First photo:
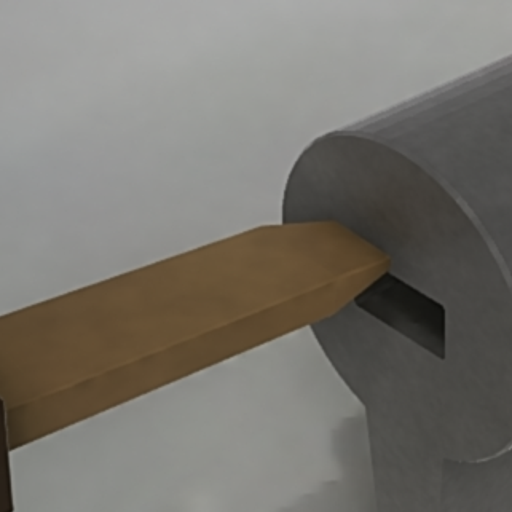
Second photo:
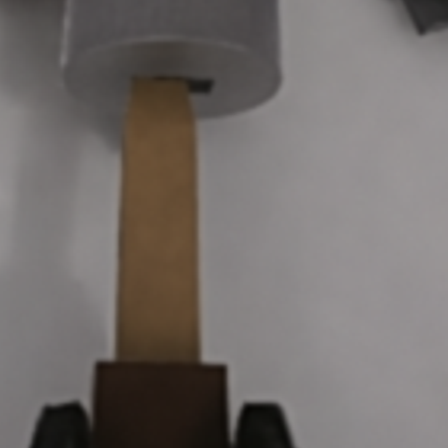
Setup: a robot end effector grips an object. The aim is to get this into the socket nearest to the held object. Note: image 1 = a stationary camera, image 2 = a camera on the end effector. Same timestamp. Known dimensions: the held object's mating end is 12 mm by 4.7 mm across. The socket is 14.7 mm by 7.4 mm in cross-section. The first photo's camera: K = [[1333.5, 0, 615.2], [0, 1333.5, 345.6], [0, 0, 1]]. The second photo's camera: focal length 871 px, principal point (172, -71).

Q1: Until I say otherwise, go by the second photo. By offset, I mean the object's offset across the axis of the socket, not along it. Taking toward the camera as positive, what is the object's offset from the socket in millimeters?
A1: 7.9 mm
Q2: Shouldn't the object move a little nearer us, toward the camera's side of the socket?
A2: No
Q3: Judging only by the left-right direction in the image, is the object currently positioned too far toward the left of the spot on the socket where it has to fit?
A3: Yes
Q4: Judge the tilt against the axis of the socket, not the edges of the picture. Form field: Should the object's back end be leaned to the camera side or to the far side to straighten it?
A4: The back end should be leaned 7° to the far side.
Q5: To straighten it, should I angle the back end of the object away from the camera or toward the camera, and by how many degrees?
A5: Away from the camera, 7 degrees
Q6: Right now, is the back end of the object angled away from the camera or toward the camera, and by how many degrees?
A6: Toward the camera, 7 degrees
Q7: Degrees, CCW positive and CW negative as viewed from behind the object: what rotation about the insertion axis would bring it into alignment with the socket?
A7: 3°
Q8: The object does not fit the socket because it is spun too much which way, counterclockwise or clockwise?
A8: clockwise
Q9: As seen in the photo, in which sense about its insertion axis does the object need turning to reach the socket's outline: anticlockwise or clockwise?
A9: anticlockwise
